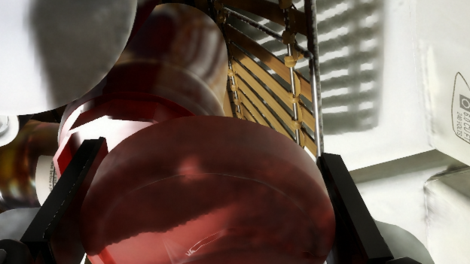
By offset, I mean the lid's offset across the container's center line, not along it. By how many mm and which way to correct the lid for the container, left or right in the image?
26 mm left
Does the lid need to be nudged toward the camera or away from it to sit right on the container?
Away from it
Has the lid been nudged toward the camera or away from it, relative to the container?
Toward it
